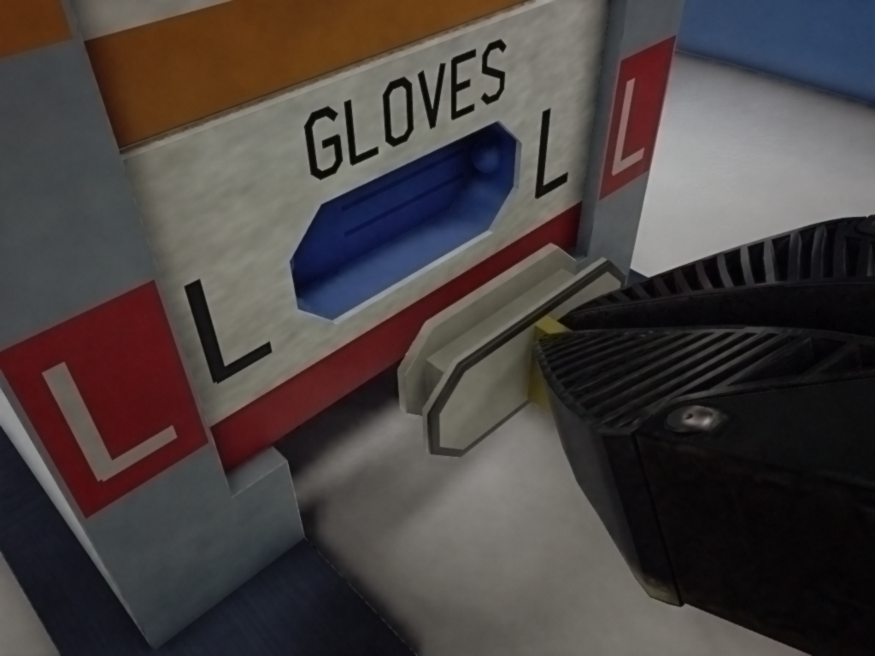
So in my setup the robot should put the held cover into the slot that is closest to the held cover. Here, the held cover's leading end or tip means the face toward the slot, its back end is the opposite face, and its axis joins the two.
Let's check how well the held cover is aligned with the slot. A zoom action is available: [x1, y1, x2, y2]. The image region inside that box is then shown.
[240, 120, 730, 610]
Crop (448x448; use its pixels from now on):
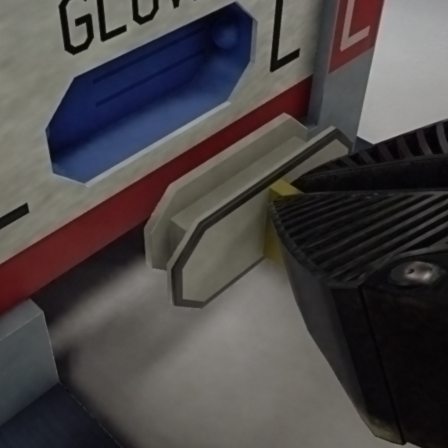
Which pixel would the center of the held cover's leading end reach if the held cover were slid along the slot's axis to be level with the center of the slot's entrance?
(186, 163)
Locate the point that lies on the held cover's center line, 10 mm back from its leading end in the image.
(261, 211)
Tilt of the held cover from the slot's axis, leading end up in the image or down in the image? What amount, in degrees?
0.3° up
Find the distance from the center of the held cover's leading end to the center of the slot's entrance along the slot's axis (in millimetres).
13
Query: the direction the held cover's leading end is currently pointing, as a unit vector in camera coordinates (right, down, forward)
[-0.69, -0.47, 0.55]
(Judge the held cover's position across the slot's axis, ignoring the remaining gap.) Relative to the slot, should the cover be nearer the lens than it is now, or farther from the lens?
Nearer
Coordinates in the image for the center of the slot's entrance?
(163, 92)
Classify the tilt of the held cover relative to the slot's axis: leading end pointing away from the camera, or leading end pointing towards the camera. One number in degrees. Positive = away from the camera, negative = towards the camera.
0.3
